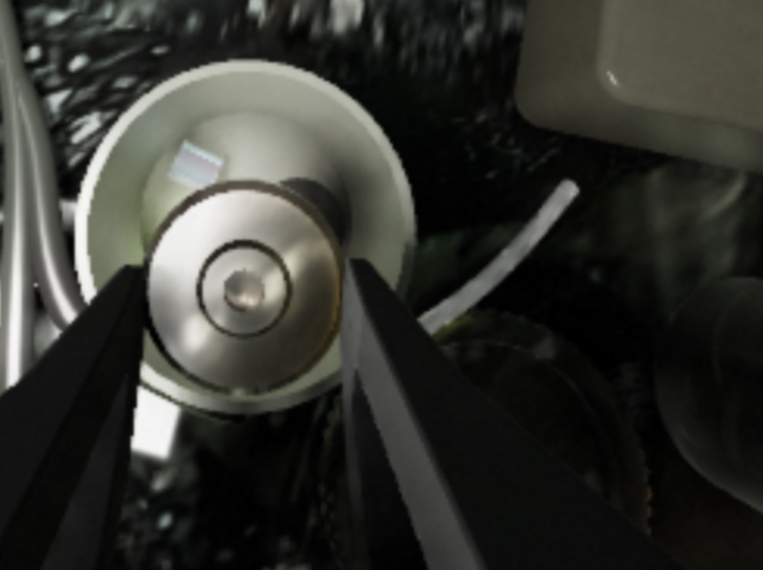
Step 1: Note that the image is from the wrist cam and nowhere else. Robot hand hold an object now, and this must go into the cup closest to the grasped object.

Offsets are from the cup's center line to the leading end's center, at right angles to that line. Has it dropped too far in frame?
Yes

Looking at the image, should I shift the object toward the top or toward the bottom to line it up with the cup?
Shift it toward the top of the image.
